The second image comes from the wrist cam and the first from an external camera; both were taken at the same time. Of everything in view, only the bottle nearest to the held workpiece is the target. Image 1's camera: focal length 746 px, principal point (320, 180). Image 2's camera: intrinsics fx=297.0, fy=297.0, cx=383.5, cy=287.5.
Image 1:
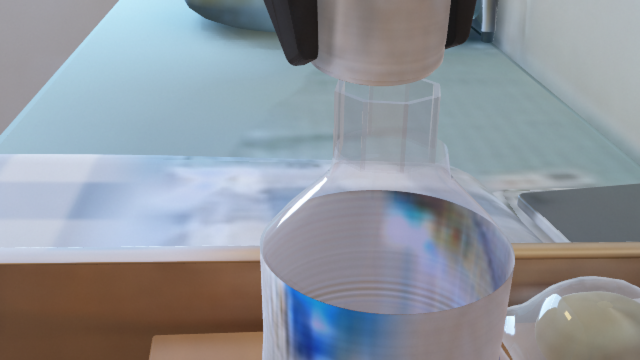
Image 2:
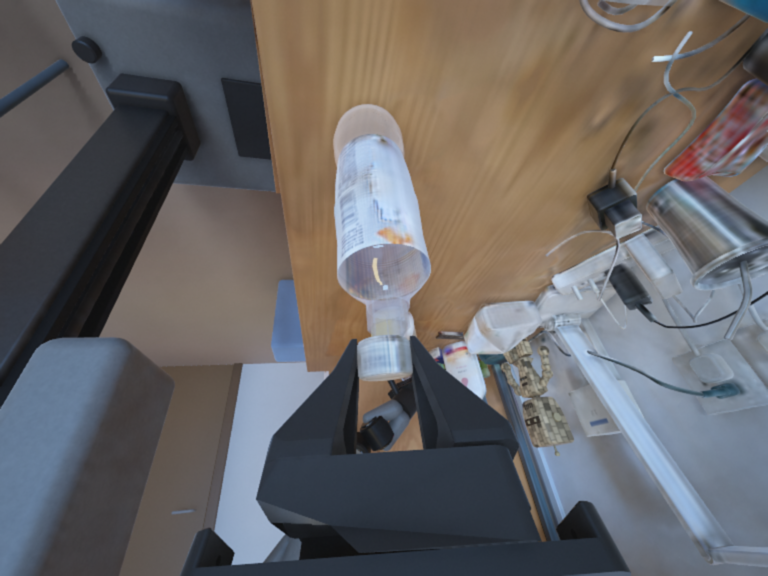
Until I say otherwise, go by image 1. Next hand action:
Tilt the held workpiece's back end 3° left and 9° away from the camera, pivoting on its leading end. Move the held workpiece 3.7 mm right and 2.1 mm away from the camera. Then guide it straight on.

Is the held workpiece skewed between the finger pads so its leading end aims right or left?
Left
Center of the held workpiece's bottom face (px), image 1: (372, 59)
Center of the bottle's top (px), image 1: (388, 87)
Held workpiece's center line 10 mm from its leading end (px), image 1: (376, 14)
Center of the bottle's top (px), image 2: (389, 329)
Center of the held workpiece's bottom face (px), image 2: (382, 341)
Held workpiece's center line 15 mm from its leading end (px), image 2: (385, 369)
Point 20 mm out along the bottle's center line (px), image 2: (393, 363)
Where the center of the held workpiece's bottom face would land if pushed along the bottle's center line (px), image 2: (381, 330)
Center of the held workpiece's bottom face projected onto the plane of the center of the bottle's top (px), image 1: (370, 89)

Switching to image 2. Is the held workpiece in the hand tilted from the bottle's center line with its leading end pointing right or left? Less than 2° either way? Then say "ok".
ok

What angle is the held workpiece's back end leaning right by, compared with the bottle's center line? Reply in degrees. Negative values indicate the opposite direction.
-1
